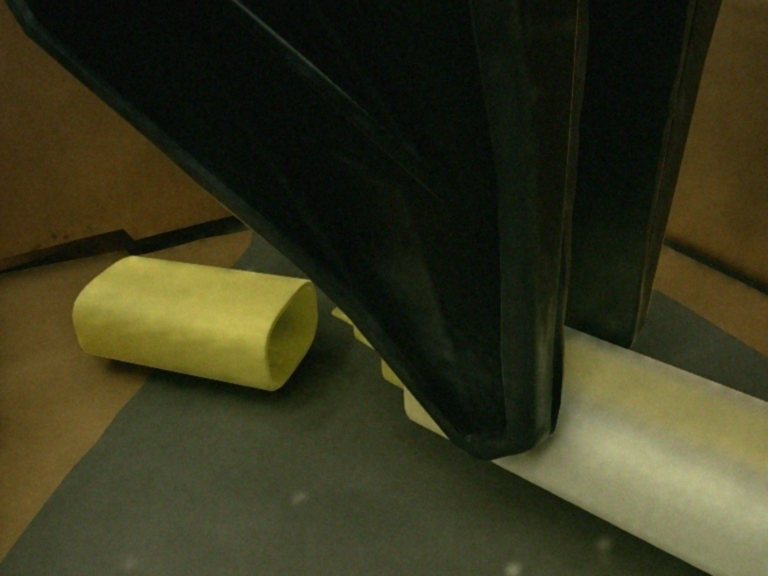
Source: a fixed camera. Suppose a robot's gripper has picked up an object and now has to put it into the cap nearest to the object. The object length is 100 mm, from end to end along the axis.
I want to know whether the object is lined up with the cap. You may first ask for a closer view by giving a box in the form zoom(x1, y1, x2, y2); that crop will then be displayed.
zoom(110, 200, 440, 530)
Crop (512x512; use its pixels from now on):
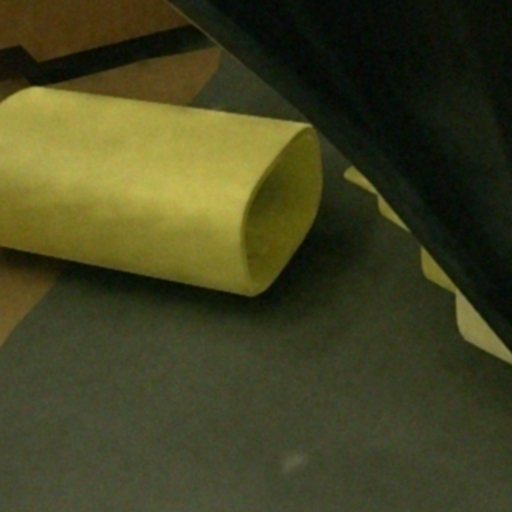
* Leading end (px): [358, 166]
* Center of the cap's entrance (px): [284, 207]
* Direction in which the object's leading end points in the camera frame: [-0.77, -0.31, 0.55]
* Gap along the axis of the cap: 11.7 mm
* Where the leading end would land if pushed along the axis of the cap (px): [262, 152]

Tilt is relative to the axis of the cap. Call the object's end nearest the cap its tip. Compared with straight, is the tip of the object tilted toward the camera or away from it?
The tip is tilted 17° away from the camera.

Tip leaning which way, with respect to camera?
Away from the camera.

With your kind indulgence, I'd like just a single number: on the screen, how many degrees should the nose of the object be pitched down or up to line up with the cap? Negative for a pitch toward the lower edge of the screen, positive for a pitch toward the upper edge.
-13°

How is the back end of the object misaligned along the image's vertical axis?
Tilted down

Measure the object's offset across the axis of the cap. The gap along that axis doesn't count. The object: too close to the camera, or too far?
Too close

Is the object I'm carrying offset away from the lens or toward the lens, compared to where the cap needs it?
It's offset toward the lens.
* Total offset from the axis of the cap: 10.9 mm
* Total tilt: 21°
